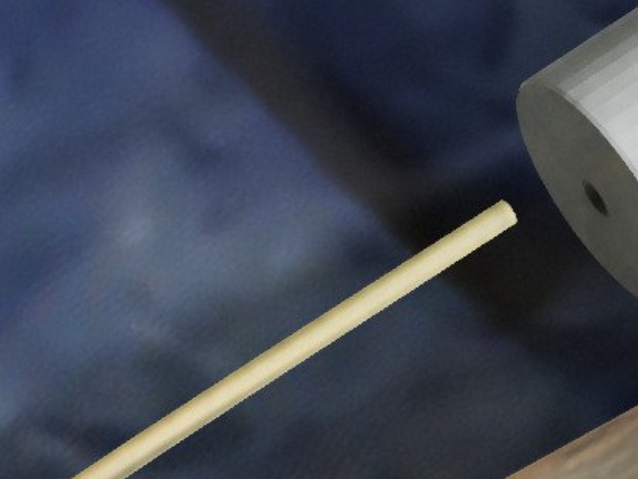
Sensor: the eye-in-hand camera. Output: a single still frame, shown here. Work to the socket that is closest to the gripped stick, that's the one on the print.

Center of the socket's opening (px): (595, 198)
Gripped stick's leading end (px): (508, 211)
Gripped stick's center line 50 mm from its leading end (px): (212, 408)
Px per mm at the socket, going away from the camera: 2.0
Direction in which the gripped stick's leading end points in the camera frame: [0.82, -0.54, 0.20]
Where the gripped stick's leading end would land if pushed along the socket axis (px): (579, 163)
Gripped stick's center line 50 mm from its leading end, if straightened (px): (213, 409)
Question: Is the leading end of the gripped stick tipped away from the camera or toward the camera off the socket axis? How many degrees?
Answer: Away, 5 degrees
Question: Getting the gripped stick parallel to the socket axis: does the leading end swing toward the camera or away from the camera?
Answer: Toward
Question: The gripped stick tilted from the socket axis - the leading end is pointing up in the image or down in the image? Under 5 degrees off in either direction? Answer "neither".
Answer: neither
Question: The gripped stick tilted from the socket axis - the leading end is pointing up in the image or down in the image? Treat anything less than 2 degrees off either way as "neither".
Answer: neither
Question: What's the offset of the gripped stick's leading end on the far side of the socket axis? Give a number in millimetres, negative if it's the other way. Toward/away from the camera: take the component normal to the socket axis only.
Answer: -3
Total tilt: 5 degrees
